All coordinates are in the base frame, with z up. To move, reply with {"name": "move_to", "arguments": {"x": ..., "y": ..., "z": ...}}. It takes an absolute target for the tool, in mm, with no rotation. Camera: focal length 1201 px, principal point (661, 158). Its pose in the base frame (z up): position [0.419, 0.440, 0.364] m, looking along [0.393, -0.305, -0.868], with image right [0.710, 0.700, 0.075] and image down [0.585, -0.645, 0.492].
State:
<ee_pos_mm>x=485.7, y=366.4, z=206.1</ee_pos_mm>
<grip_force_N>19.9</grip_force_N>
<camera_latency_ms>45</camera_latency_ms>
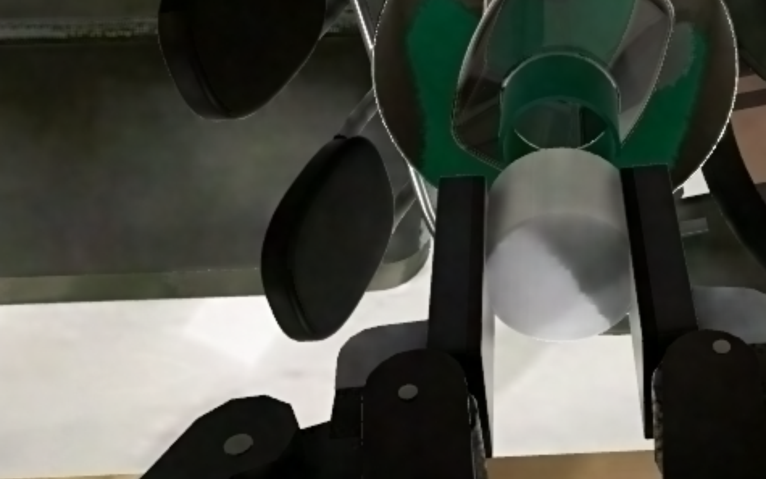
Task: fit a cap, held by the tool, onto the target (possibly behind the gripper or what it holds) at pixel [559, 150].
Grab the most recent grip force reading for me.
19.9 N
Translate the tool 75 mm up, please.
{"name": "move_to", "arguments": {"x": 485.7, "y": 366.4, "z": 281.1}}
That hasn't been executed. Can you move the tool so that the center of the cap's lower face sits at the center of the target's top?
{"name": "move_to", "arguments": {"x": 483.3, "y": 368.7, "z": 192.4}}
